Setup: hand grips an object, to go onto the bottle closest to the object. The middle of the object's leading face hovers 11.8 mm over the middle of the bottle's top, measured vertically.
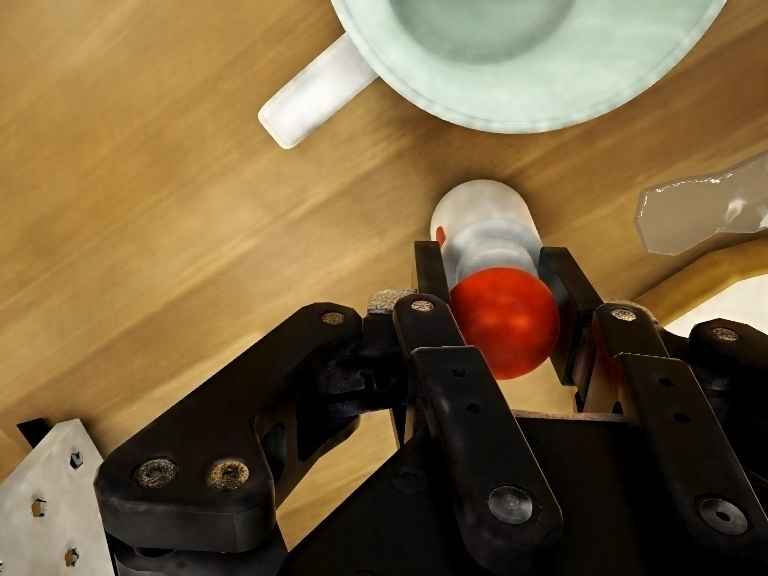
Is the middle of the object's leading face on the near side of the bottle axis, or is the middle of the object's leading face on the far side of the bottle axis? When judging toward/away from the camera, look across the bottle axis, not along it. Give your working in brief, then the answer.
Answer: Leading end at [497, 318], bottle at [498, 287]
Gap along the axis ≈ 11.8 mm
Pushed straight on, it lands at [491, 299]
Its miss has a component of 9.4 px to the far side
Scale that way ≈ 3.32 px/mm
Offset = 9.4 / 3.32 = 2.8 mm
Final answer: Far side

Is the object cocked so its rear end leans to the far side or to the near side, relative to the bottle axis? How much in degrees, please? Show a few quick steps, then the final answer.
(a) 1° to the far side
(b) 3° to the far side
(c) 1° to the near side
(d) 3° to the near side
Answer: Leading end at [497, 318]
10 mm back along its center line: [503, 339]
If it were straight, that would be at [502, 338]
The difference has a component of 2.0 px to the far side
At about 3.64 px/mm, that's 2.0 / 3.64 = 0.5 mm
Its rear end leans asin(0.5 / 10) = 3° that way, so its leading end points to the near side
Final answer: b
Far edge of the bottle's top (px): [508, 322]
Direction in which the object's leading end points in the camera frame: [0.01, -0.45, 0.89]
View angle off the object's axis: 32°
